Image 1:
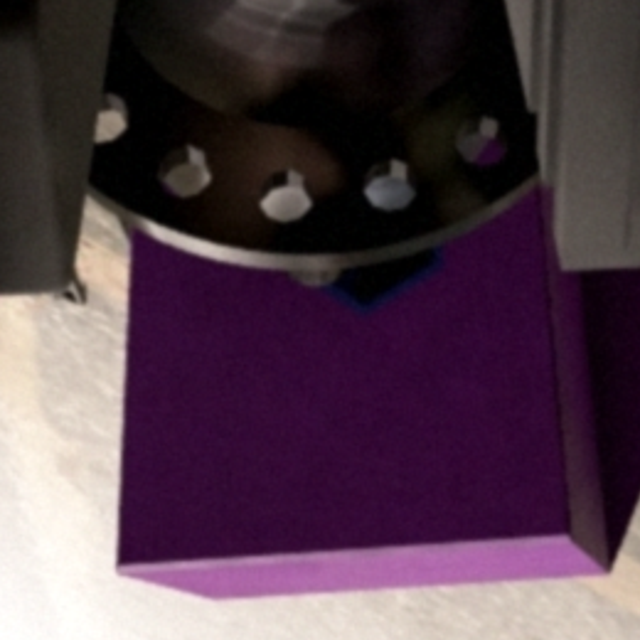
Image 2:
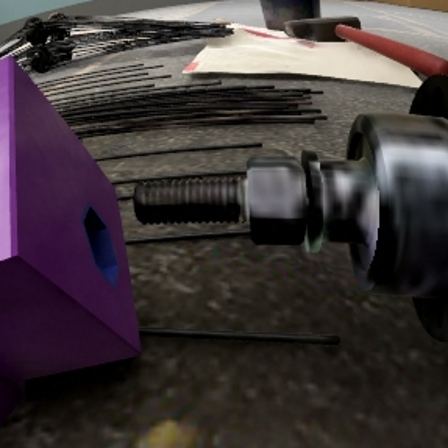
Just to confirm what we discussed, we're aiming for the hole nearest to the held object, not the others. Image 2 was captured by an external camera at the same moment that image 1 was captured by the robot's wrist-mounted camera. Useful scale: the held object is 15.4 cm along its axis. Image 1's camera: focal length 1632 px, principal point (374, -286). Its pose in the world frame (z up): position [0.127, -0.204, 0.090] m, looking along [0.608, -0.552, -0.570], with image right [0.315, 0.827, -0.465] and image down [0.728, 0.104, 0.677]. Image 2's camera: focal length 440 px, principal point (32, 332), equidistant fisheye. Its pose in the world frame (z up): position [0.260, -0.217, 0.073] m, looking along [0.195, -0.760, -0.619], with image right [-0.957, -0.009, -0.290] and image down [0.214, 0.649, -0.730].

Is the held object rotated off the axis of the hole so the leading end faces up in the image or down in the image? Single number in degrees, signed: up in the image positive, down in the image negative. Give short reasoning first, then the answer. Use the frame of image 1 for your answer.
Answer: Leading end at (316, 248)
30 mm back along its center line: (313, 104)
If it were straight, that would be at (215, 147)
The difference has a component of 40.7 px up in the image
At about 12.7 px/mm, that's 40.7 / 12.7 = 3.2 mm
Its back end leans asin(3.2 / 30) = 6° that way, so its leading end points down in the image
So: -6

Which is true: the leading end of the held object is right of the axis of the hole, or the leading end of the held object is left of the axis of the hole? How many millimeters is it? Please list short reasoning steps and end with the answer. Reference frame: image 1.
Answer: Leading end at (316, 248), hole at (367, 224)
Gap along the axis ≈ 9.2 mm
Pushed straight in, it lands at (341, 273)
Its miss has a component of 26.5 px left
Scale that way ≈ 10.04 px/mm
Offset = 26.5 / 10.04 = 2.6 mm
So: Left, 2.6 mm

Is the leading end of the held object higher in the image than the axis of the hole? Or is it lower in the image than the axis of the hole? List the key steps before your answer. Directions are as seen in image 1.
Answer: Leading end at (316, 248), hole at (367, 224)
Gap along the axis ≈ 9.2 mm
Pushed straight in, it lands at (341, 273)
Its miss has a component of 47.5 px down in the image
Scale that way ≈ 10.5 px/mm
Offset = 47.5 / 10.5 = 4.5 mm
So: Lower

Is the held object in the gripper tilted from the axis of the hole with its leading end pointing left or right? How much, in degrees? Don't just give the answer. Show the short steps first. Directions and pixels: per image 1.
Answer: Leading end at (316, 248)
30 mm back along its center line: (313, 104)
If it were straight, that would be at (215, 147)
The difference has a component of 92.9 px right
At about 12.51 px/mm, that's 92.9 / 12.51 = 7.4 mm
Its back end leans asin(7.4 / 30) = 14° that way, so its leading end points left
So: Left, 14°
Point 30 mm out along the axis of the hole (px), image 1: (283, 125)
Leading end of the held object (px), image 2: (137, 203)
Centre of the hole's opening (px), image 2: (101, 244)
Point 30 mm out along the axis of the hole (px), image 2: (261, 195)
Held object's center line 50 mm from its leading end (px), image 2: (425, 206)
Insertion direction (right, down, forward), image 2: [-0.85, 0.23, 0.48]
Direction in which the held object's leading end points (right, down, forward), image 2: [-0.88, -0.04, 0.48]
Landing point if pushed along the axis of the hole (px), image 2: (89, 220)

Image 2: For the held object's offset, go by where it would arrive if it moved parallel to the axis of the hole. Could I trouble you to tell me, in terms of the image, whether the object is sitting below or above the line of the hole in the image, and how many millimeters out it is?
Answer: Above, 4.9 mm

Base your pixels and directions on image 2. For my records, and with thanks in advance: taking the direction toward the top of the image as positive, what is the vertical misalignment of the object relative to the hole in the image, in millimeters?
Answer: +4.9 mm
